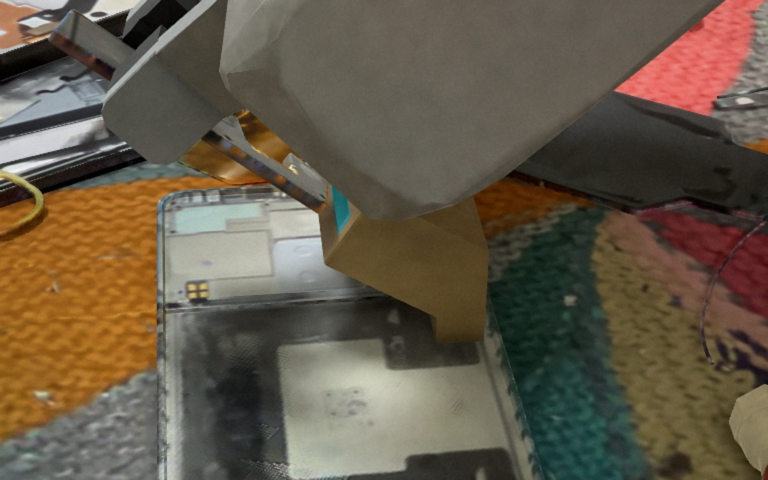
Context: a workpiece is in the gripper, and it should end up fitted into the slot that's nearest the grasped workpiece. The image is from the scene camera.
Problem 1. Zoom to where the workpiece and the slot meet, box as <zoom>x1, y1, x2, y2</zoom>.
<zoom>160, 100, 400, 340</zoom>
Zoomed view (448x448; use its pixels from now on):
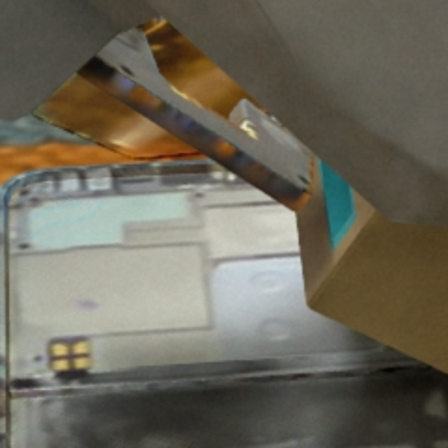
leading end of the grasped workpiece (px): x=312, y=184
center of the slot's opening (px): x=335, y=182
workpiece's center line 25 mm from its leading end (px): x=131, y=65
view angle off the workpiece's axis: 73°
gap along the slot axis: 3 mm
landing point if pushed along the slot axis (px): x=337, y=196
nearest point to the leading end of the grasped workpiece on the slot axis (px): x=310, y=169
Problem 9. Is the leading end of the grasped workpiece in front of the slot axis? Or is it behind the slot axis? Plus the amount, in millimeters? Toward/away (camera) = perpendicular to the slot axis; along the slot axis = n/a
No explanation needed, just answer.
in front, 3 mm
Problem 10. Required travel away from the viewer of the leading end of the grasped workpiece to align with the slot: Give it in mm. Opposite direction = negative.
3
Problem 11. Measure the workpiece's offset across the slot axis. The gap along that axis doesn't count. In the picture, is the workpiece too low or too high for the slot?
It's too low in the picture.
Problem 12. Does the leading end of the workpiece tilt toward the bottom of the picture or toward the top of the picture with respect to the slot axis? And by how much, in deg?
down, 7°
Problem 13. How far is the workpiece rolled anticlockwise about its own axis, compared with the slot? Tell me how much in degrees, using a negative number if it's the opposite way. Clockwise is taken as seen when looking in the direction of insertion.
7
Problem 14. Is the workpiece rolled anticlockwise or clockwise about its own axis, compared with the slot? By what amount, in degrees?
anticlockwise, 7°
